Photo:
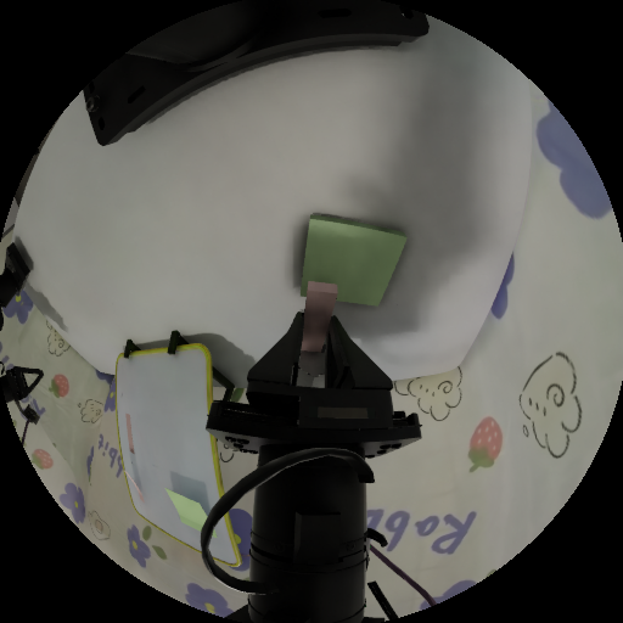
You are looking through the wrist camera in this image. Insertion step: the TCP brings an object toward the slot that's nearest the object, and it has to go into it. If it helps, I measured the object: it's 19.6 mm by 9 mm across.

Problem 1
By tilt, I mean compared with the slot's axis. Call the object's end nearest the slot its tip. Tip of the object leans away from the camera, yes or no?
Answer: Yes
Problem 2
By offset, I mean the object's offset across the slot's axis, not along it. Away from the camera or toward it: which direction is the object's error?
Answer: Toward the camera.
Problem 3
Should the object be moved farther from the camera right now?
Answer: Yes
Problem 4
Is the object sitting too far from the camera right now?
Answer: No
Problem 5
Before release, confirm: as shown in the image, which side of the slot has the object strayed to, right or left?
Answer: Left
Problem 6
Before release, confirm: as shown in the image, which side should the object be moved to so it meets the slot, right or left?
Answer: Right
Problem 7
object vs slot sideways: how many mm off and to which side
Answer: 4.9 mm, left
